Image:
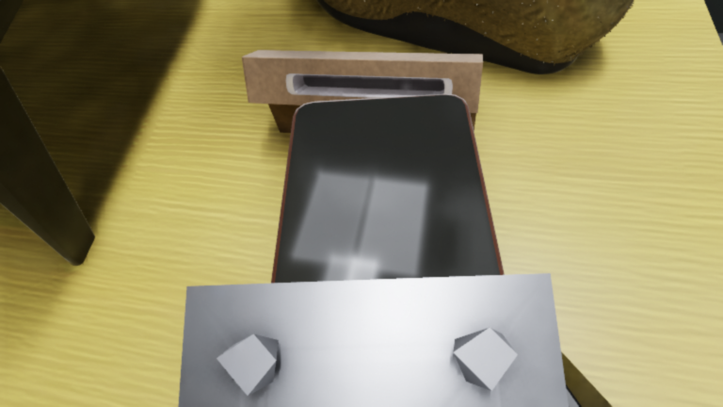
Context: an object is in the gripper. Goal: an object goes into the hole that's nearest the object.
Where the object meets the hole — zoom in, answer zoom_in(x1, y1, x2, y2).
zoom_in(220, 0, 620, 400)
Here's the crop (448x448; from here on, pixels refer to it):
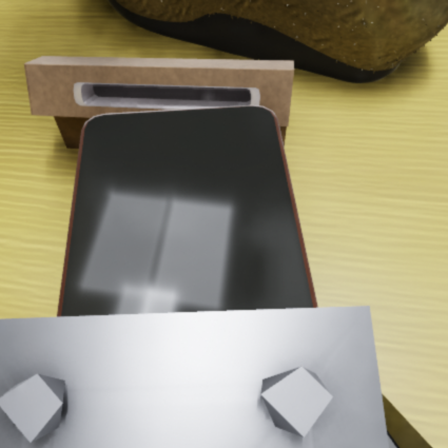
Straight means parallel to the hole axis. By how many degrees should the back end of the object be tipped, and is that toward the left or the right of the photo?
12°, toward the left.
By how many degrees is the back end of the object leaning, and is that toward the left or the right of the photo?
12°, toward the right.
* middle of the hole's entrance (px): (163, 97)
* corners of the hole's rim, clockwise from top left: (80, 83), (251, 88), (250, 111), (82, 104)
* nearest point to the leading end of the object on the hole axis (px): (150, 111)
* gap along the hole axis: 24 mm
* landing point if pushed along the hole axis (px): (188, 100)
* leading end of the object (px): (178, 115)
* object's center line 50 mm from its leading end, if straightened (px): (146, 160)
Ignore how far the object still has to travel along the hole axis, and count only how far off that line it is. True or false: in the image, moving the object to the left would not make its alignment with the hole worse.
True
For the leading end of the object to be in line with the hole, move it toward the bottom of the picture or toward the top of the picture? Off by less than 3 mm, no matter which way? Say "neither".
neither
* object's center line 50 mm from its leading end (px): (182, 217)
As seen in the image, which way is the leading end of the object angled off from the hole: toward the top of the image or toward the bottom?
top
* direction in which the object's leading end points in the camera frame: [0.00, -0.80, 0.59]
